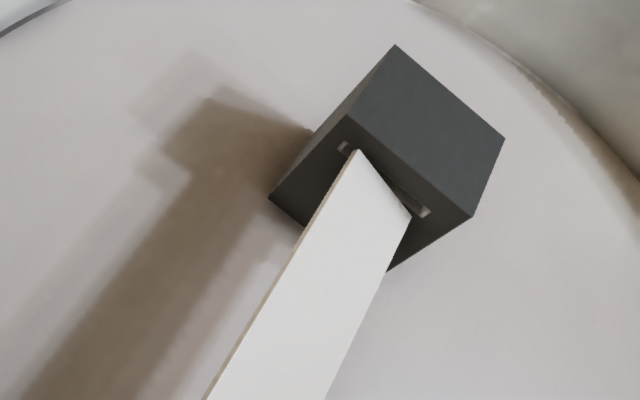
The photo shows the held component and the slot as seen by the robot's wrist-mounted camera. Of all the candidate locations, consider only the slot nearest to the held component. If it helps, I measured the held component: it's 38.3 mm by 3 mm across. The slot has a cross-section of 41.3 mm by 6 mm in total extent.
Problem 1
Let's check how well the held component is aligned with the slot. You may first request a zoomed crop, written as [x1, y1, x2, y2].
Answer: [200, 30, 570, 400]
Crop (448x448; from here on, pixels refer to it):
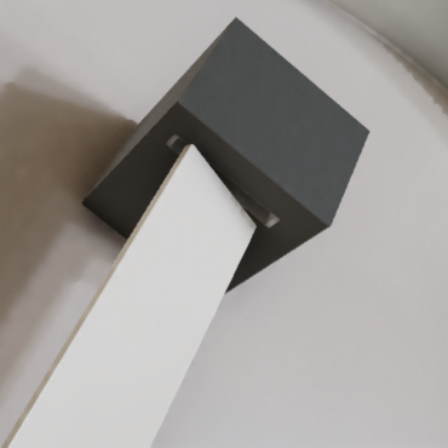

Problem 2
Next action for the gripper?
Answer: Turn the held component 19° anticlockwise, as seen from its back end. Then push it straight in.

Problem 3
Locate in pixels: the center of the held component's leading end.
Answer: (222, 185)

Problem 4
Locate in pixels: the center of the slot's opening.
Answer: (222, 181)

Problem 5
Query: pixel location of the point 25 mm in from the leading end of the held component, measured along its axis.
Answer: (193, 239)

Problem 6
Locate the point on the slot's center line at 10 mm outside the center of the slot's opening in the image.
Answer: (211, 201)

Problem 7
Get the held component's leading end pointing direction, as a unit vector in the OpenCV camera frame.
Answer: [0.42, -0.68, 0.61]

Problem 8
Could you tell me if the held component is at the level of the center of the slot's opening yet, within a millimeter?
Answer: Yes

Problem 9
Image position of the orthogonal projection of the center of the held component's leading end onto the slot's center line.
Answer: (221, 183)

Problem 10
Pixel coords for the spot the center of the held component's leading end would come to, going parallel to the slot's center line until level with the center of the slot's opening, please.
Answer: (223, 184)
